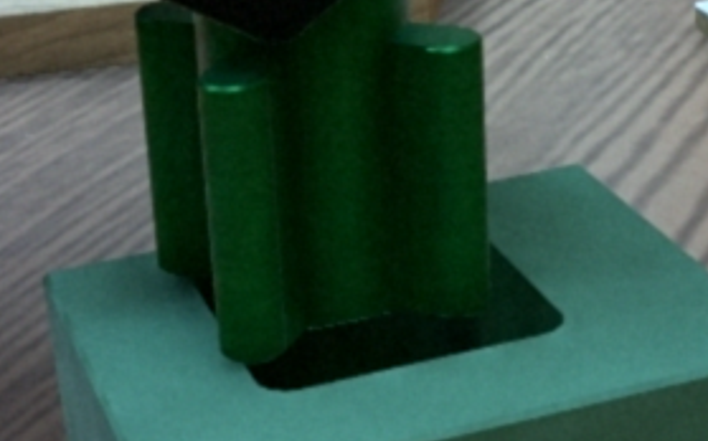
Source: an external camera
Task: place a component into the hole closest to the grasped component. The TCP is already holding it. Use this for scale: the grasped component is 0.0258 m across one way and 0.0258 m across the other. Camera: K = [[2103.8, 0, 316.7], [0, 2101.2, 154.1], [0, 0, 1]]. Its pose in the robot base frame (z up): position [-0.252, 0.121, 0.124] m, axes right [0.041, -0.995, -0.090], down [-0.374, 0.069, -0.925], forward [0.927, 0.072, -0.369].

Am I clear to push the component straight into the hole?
No. Turn the component 3° clockwise, as seen from its top. Move the component 4.7 mm right and 2.9 mm toward the camera. Then slide it straight in.

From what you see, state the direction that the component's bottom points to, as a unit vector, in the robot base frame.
[0.01, 0.03, -1.00]

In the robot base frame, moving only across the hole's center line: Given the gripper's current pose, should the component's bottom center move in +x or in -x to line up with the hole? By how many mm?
-x, 2.5 mm

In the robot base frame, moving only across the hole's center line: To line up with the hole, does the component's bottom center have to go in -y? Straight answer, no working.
yes

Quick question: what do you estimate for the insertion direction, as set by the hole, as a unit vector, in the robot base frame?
[0.00, 0.00, -1.00]

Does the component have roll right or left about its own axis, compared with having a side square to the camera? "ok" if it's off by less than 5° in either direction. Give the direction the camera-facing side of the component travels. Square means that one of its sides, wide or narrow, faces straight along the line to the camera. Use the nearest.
right

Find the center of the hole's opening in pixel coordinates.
(371, 297)

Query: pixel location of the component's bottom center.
(319, 283)

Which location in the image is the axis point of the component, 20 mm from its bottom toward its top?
(306, 85)

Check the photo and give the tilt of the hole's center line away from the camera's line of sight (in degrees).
64°

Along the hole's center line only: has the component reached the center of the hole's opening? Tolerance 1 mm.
yes

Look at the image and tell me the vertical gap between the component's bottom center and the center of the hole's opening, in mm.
0.6 mm

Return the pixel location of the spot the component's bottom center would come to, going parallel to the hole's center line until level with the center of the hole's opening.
(319, 288)

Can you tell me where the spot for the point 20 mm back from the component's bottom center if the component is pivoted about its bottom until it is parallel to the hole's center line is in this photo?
(299, 84)
